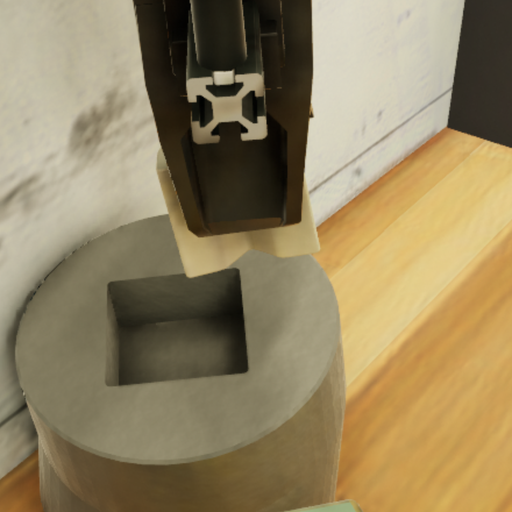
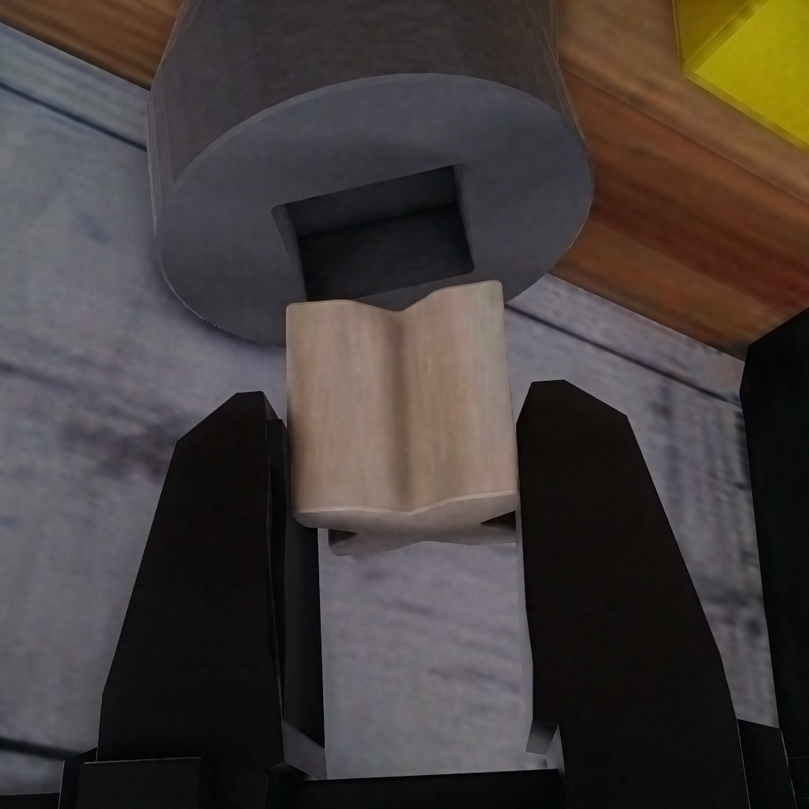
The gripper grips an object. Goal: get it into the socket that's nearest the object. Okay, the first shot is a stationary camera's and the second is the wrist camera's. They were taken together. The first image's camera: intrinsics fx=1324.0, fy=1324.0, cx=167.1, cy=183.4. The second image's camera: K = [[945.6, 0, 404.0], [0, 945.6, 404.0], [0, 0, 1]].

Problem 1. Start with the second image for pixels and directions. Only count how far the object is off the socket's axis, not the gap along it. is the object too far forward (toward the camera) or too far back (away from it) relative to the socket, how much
too far forward, 17.7 mm
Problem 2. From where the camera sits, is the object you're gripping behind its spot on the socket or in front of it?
In front
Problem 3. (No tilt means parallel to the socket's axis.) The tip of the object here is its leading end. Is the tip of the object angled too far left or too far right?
Too far right
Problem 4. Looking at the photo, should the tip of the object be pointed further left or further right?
It should be pointed further left.
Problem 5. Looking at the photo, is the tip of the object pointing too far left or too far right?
It's pointing too far right.
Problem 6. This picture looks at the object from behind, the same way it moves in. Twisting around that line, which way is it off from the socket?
Counterclockwise.
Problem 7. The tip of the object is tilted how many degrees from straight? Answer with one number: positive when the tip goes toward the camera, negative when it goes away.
+5°
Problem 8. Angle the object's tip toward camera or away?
away
